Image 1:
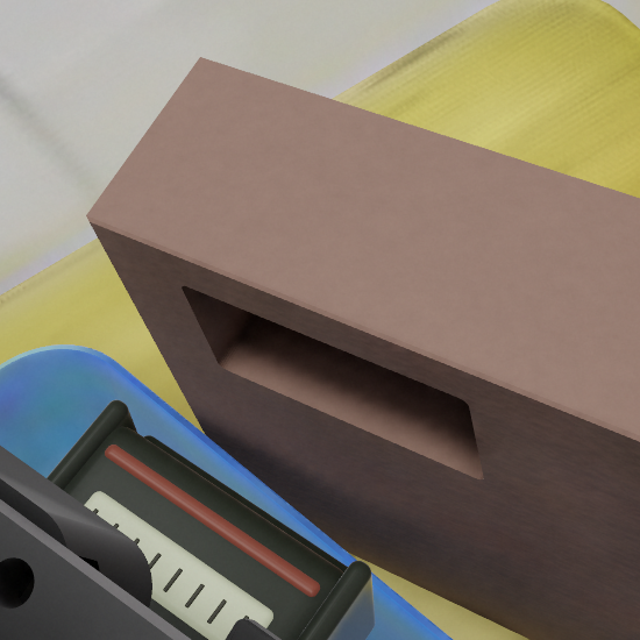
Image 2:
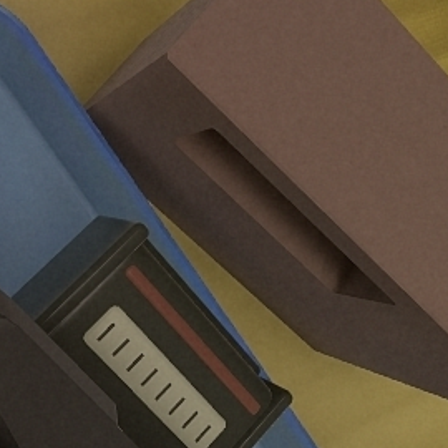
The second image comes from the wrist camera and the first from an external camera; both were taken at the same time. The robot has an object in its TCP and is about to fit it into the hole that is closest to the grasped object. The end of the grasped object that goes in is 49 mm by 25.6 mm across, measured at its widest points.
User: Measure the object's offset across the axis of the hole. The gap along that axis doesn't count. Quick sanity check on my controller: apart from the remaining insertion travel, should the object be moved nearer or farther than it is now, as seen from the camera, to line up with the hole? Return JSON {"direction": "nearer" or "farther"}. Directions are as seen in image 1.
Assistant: {"direction": "nearer"}
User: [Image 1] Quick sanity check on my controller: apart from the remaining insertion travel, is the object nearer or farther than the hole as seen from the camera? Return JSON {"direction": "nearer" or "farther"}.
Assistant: {"direction": "farther"}
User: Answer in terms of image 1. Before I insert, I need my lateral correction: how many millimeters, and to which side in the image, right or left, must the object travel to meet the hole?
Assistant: 1.4 mm, right
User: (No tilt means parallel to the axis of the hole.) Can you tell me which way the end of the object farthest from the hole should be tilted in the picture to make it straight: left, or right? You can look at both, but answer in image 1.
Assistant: Right
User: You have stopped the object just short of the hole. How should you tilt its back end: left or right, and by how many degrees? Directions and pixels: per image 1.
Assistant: Right, 6°
